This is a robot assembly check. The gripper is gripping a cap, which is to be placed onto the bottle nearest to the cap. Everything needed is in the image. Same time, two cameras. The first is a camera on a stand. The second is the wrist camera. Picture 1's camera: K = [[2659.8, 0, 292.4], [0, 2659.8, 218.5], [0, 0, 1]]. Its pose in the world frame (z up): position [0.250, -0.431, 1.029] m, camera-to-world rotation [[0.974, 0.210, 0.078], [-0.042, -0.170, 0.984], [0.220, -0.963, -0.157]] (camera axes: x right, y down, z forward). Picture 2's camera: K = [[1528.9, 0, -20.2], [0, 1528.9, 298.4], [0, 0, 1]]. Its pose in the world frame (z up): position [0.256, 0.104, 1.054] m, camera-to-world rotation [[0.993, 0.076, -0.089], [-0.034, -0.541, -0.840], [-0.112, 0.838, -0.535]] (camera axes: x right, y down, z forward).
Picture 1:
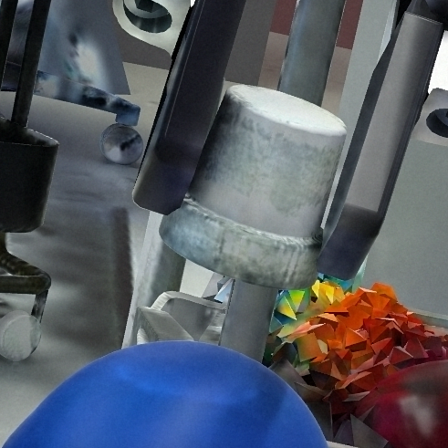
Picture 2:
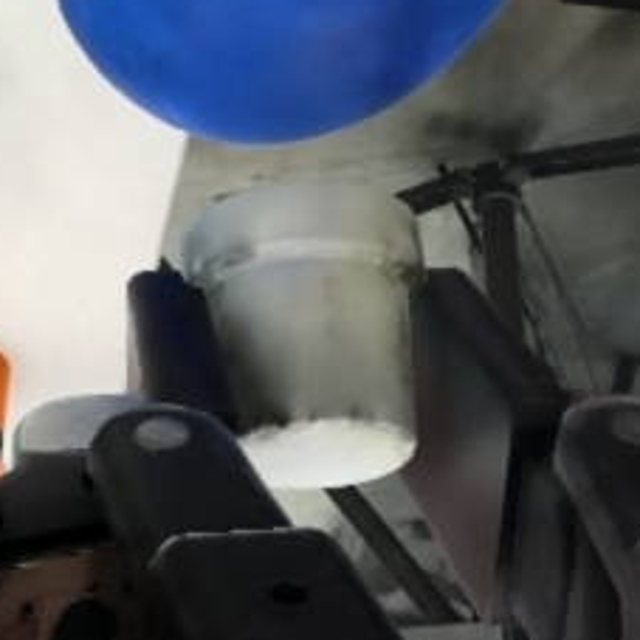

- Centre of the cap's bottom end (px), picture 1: (236, 257)
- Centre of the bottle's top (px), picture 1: (209, 348)
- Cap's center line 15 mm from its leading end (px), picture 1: (267, 167)
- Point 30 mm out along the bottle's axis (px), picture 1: (251, 162)
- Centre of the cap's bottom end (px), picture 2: (296, 240)
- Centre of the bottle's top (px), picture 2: (296, 96)
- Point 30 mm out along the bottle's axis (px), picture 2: (295, 327)
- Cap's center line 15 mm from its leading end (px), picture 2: (308, 367)
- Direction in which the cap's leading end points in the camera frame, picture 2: [0.01, -0.89, 0.45]
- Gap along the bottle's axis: 15.9 mm
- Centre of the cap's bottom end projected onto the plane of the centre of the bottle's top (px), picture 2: (296, 124)
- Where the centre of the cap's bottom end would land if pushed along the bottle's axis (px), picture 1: (214, 356)
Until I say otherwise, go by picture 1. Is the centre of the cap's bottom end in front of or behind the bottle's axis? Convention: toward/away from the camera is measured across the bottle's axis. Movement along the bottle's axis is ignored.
In front
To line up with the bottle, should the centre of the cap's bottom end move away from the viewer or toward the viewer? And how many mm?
Away, 4.8 mm
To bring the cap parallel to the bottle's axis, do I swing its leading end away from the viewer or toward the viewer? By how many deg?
Toward, 5.4 deg
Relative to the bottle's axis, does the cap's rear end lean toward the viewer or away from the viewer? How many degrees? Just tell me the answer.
Toward, 5.4 deg
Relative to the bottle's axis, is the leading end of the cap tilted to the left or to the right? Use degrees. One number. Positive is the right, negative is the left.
-6.0
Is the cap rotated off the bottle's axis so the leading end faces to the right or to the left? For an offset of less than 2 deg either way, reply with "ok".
Left
